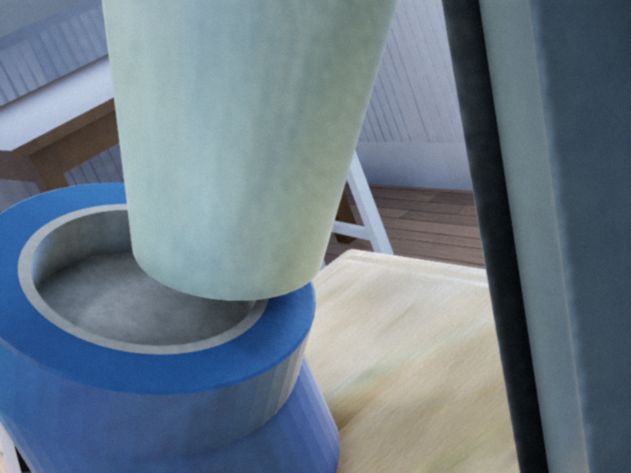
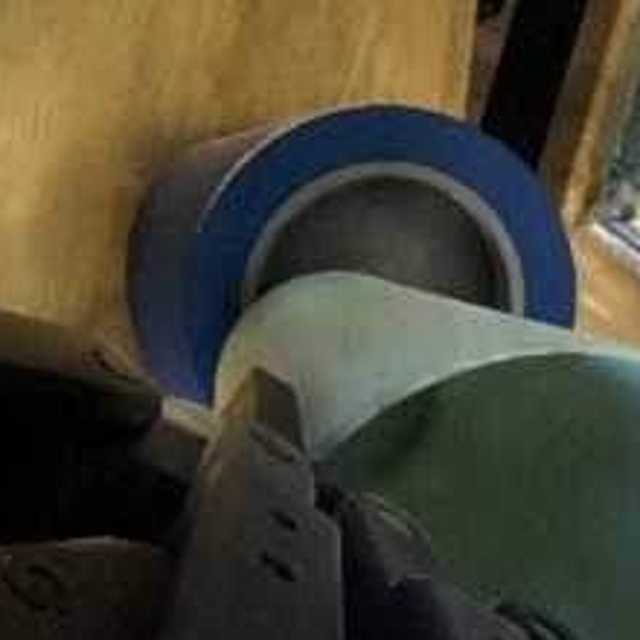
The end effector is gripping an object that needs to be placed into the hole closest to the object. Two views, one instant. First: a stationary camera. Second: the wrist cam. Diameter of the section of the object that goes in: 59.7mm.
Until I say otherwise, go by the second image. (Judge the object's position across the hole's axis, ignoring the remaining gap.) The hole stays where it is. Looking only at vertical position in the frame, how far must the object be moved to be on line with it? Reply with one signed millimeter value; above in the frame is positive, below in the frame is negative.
+17.6 mm
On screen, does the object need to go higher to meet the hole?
Yes
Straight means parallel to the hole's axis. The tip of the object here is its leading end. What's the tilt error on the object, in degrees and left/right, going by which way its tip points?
8.0° left
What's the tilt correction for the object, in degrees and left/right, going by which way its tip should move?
8.0° right
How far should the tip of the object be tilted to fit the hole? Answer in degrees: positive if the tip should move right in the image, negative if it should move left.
+8.0°
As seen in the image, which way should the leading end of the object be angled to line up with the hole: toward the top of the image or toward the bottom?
bottom
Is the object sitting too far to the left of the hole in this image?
Yes
